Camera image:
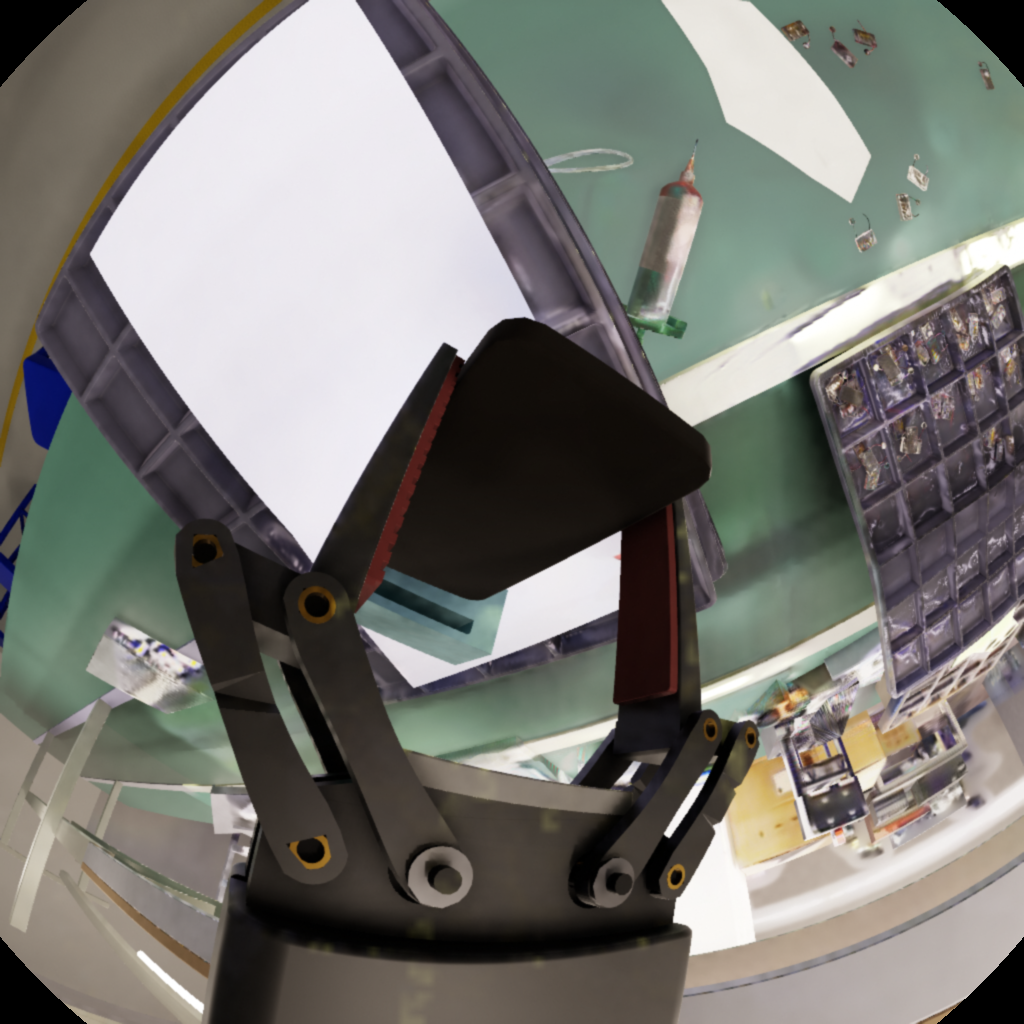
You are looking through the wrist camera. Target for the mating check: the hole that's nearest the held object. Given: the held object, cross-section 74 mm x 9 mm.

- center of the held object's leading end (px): (416, 571)
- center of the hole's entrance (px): (414, 602)
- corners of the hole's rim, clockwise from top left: (357, 566), (474, 620), (469, 635), (350, 581)
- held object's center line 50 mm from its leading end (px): (455, 538)
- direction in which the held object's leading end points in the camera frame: [-0.50, 0.38, 0.78]
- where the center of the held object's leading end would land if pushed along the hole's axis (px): (400, 584)
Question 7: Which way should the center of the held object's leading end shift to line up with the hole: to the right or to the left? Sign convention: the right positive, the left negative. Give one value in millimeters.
+8.7
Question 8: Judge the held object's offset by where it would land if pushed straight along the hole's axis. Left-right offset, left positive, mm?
8.7 mm
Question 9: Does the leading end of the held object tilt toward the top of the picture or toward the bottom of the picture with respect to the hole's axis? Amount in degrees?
up, 1.5°
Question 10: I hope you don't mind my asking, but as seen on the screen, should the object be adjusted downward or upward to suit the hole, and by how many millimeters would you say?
Downward, 8.7 mm
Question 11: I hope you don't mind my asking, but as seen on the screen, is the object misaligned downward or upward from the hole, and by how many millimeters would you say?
Upward, 8.7 mm
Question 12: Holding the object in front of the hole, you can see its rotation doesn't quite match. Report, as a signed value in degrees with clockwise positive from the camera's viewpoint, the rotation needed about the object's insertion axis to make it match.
+3.1 degrees
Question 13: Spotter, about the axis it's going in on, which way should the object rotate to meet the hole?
Clockwise
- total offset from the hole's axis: 12.3 mm
